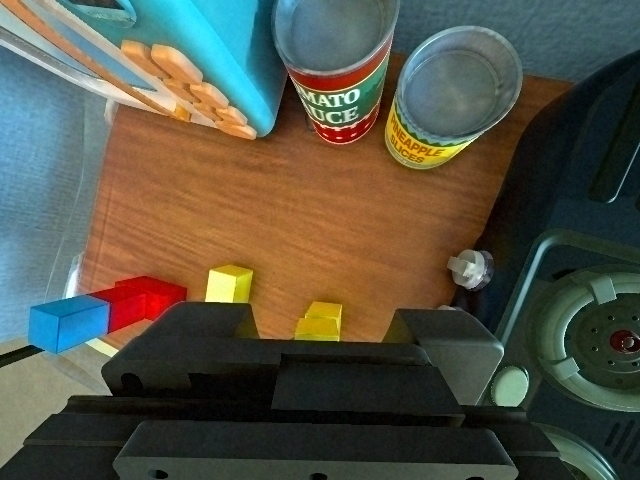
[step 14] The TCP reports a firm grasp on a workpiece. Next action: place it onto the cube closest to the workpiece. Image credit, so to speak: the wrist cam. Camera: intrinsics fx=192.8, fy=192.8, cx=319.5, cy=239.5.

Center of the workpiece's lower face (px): (316, 336)
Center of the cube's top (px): (321, 332)
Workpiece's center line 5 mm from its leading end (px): (316, 339)
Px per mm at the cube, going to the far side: 1.1
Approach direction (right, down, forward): [0.18, -0.04, 0.98]
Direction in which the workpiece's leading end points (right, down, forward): [-0.01, 0.04, 1.00]
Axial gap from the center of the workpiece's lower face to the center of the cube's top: 6 mm
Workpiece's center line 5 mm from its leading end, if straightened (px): (315, 339)
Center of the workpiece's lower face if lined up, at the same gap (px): (319, 336)
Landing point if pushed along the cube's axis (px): (318, 332)
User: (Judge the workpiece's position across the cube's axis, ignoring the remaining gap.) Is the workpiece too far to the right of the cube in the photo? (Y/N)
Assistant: N
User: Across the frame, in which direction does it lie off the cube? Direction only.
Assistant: left
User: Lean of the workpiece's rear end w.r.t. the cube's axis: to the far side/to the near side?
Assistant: Near side
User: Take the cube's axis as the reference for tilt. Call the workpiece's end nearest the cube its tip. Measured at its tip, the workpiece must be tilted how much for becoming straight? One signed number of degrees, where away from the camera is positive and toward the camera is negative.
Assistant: -8°
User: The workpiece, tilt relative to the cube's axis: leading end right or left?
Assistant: Left
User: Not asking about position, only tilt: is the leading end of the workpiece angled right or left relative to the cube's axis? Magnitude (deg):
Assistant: Left, 9°
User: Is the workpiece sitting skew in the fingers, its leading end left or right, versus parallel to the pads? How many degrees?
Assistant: Can't tell exactly from this view: somewhere between 11° left and 21° right. I'd look again from closer, or from another side.
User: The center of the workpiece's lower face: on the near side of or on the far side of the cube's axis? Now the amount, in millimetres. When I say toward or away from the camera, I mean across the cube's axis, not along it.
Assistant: Far side, 1 mm
